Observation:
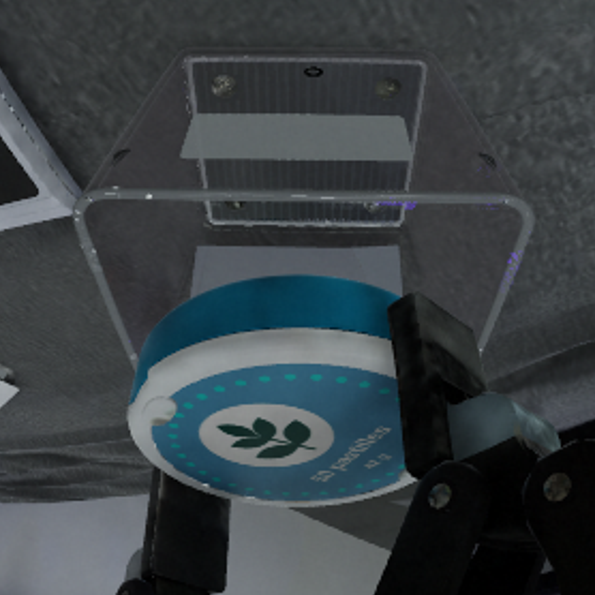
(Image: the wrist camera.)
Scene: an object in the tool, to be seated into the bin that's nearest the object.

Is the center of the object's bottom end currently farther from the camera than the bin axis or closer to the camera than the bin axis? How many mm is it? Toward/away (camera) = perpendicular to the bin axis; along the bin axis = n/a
Closer, 0.5 mm

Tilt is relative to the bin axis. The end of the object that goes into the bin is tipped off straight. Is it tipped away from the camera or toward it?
away

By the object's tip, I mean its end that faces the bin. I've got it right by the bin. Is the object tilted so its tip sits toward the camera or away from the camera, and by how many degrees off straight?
Tip away from the camera, 5°

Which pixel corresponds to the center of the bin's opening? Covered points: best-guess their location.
(302, 333)

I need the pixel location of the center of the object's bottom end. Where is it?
(297, 373)

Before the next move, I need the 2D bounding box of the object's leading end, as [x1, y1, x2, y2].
[146, 269, 448, 443]

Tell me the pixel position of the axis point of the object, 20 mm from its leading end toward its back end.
(298, 444)

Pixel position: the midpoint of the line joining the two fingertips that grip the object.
(295, 374)

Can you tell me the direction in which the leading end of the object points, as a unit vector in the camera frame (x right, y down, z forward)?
[-0.04, -0.62, 0.78]

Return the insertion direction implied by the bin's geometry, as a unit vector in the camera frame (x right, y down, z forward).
[-0.01, -0.69, 0.72]

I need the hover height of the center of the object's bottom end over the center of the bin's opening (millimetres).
12.1 mm

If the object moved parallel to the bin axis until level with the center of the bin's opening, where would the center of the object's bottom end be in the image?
(298, 332)

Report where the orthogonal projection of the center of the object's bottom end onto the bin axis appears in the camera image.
(302, 374)
